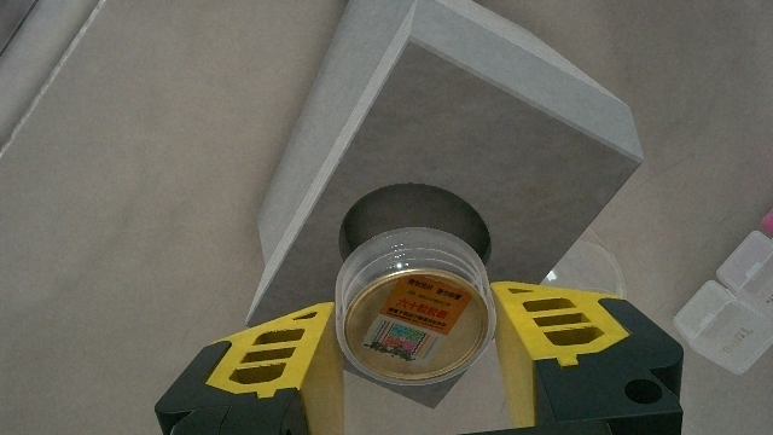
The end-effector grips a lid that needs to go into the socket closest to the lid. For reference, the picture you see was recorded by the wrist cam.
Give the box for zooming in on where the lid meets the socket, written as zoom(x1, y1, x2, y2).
zoom(260, 50, 600, 390)
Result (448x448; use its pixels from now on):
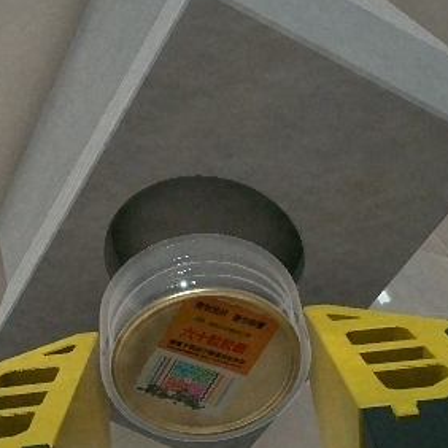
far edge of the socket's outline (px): (192, 336)

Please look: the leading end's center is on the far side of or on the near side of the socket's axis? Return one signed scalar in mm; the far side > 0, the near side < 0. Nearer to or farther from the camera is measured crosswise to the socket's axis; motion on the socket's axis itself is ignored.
-2.9

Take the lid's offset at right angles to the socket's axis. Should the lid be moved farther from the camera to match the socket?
Yes
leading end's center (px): (199, 316)
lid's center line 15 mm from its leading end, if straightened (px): (192, 368)
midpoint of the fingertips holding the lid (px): (204, 343)
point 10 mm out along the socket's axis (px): (199, 289)

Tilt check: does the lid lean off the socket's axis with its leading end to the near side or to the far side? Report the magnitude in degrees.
far side, 3 deg

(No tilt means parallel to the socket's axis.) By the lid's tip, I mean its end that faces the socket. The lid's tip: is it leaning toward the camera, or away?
away

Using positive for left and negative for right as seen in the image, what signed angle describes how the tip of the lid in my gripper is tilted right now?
9°

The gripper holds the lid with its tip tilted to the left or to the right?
The tip is tilted to the left.
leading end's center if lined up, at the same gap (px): (193, 326)
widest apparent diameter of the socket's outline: 201 px
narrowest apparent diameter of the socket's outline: 160 px
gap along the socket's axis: 21.6 mm
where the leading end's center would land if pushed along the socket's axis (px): (208, 250)
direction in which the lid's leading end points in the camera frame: [-0.06, -0.54, 0.84]
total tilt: 10 deg
